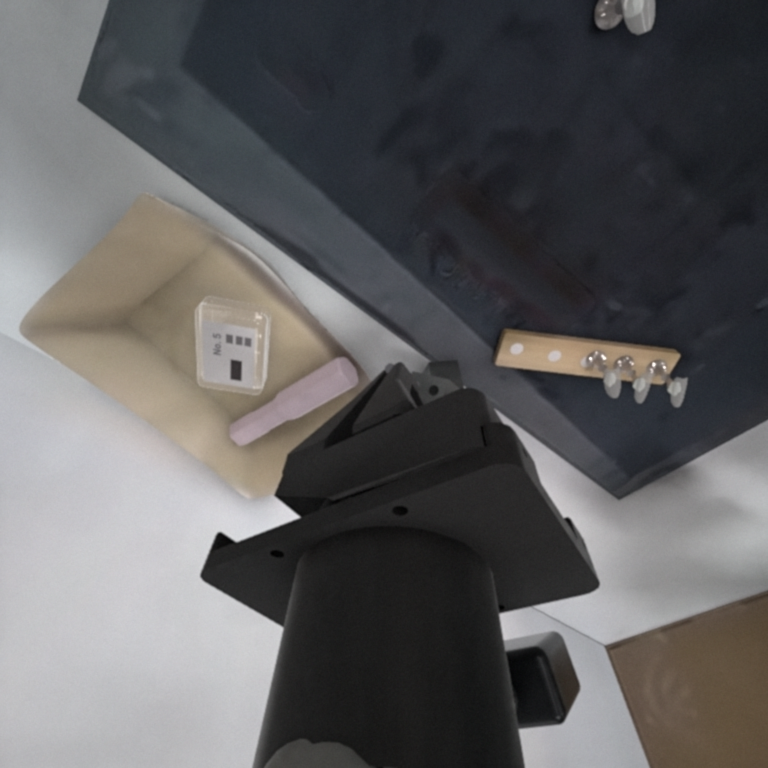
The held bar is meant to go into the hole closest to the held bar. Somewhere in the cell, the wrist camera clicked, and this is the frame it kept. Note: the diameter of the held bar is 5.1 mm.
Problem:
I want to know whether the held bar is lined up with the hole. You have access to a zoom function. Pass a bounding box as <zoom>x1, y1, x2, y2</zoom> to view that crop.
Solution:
<zoom>380, 350, 480, 450</zoom>
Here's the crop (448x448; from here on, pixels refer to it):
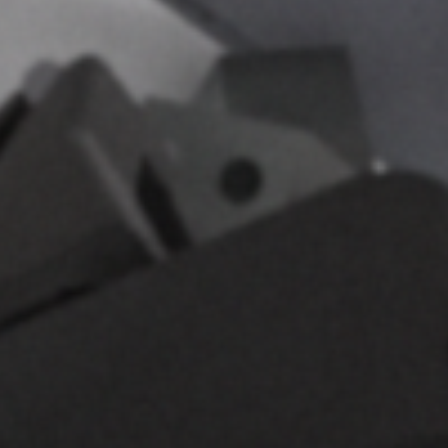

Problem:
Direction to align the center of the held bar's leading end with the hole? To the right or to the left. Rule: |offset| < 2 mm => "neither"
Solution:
Right

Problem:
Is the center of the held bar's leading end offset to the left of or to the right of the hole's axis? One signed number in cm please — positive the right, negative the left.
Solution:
-0.6

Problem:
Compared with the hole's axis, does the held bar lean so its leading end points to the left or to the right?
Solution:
Right

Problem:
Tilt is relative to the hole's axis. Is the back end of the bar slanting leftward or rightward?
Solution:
It slants leftward.

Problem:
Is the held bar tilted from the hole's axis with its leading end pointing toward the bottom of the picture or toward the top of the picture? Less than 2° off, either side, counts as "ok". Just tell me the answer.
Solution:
Down

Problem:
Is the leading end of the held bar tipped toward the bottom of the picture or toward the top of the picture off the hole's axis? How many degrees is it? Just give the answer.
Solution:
4° down

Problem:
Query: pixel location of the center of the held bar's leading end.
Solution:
(157, 159)

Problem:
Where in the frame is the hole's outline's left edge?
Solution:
(217, 183)

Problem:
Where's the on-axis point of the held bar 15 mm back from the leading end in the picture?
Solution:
(94, 117)

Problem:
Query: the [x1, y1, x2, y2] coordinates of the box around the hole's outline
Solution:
[217, 157, 263, 204]

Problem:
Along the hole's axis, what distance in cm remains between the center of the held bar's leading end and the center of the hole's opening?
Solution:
1.0 cm

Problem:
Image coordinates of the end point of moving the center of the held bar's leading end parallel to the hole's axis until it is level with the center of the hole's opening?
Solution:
(188, 181)

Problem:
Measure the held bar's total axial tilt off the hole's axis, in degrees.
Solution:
7
